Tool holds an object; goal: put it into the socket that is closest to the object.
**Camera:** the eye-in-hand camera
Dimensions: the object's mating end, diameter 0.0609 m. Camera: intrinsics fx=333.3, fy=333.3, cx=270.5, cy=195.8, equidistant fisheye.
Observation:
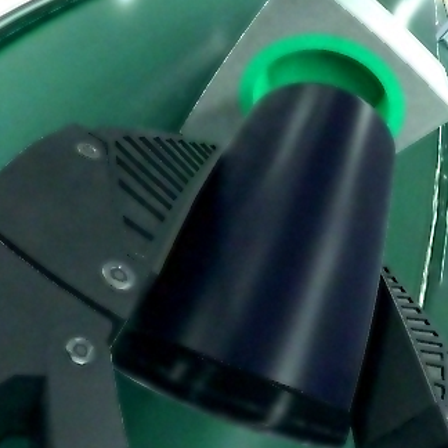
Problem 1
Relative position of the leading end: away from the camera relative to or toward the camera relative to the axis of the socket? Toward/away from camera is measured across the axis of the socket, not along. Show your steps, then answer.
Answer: Leading end at (318, 149), socket at (319, 110)
Gap along the axis ≈ 29.4 mm
Pushed straight in, it lands at (326, 104)
Its miss has a component of 7.1 px toward the camera
Scale that way ≈ 1.7 px/mm
Offset = 7.1 / 1.7 = 4.2 mm
Answer: Toward

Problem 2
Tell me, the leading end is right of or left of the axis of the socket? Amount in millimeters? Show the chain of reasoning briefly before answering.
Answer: Leading end at (318, 149), socket at (319, 110)
Gap along the axis ≈ 29.4 mm
Pushed straight in, it lands at (326, 104)
Its miss has a component of 5.2 px right
Scale that way ≈ 2.19 px/mm
Offset = 5.2 / 2.19 = 2.4 mm
Answer: 2.4 mm right

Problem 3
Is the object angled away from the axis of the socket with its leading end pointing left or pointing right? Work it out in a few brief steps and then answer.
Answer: Leading end at (318, 149)
50 mm back along its center line: (278, 256)
If it were straight, that would be at (294, 265)
The difference has a component of 16.9 px left
At about 3.31 px/mm, that's 16.9 / 3.31 = 5.1 mm
Its rear end leans asin(5.1 / 50) = 6° that way, so its leading end points right
Answer: Right

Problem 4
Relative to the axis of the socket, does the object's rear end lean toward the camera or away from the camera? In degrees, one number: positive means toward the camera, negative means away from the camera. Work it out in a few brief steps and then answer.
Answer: If it were straight, the object would be seen about 45° from end-on
It's seen about 42° from end-on
Its rear end leans 45 - 42 = 3° toward the camera, so its leading end points away from the camera
Answer: 3
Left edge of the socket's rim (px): (252, 98)
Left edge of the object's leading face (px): (245, 129)
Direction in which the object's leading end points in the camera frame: [0.32, -0.73, 0.60]
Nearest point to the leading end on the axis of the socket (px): (310, 155)
